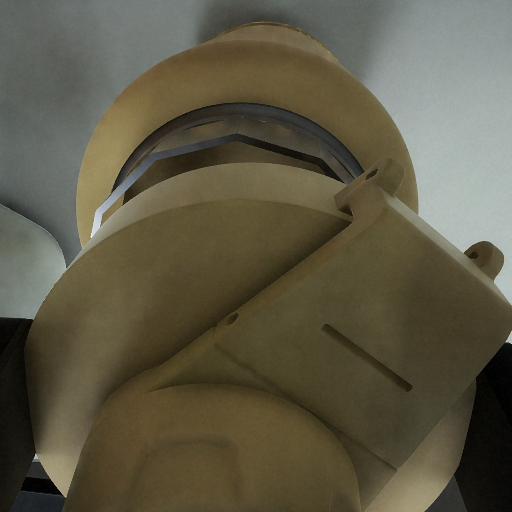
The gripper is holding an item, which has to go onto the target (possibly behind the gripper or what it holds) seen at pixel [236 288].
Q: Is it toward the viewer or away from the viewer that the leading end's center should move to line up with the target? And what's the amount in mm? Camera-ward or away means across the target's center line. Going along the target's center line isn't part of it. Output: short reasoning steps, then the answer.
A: Leading end at [251, 347], target at [236, 288]
Gap along the axis ≈ 15.0 mm
Pushed straight on, it lands at [254, 308]
Its miss has a component of 17.4 px away from the viewer
Scale that way ≈ 4.33 px/mm
Offset = 17.4 / 4.33 = 4.0 mm
Final answer: Toward, 4.0 mm
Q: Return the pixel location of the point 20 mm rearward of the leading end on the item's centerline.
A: [245, 417]
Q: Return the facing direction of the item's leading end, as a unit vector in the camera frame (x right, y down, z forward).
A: [0.04, -0.39, 0.92]
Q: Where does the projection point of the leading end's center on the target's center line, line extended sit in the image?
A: [230, 325]
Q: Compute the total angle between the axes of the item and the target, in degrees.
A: 0°
